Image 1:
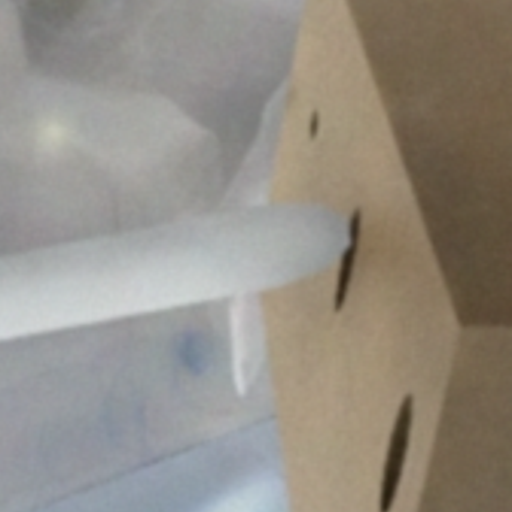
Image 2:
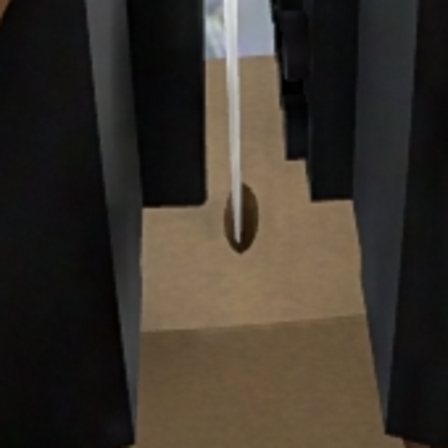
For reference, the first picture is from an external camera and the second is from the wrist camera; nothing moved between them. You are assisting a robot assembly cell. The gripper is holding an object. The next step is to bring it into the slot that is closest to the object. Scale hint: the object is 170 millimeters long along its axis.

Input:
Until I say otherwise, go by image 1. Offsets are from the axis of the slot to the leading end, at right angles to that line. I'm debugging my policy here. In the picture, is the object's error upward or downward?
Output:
Upward
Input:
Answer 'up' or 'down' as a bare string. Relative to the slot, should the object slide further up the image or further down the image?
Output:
down
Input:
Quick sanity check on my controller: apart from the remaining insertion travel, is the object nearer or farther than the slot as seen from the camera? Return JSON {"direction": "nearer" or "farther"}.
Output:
{"direction": "nearer"}
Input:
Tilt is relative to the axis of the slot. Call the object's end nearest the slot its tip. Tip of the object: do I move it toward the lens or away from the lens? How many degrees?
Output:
Away from the lens, 12°
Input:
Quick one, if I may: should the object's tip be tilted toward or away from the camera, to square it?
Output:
Away
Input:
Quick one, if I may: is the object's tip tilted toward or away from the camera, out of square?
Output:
Toward
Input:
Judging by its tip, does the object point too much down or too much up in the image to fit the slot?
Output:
up
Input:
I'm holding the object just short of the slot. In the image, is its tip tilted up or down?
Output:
Up
